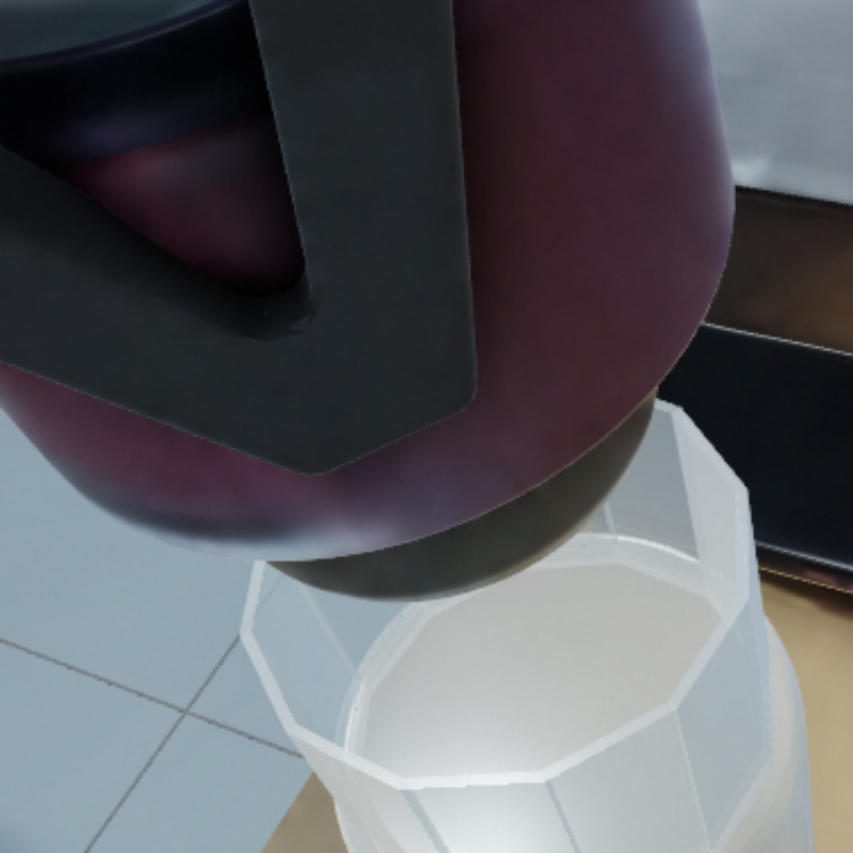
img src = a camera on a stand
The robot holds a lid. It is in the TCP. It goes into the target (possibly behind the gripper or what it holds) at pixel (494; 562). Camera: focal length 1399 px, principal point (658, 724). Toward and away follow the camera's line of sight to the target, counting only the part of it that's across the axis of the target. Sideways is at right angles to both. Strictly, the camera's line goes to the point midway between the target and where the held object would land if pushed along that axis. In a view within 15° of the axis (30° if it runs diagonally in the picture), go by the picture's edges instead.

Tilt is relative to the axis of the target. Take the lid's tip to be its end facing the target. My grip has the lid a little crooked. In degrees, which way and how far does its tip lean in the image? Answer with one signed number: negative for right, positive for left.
-4°
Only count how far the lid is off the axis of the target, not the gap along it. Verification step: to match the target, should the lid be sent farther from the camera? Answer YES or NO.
NO
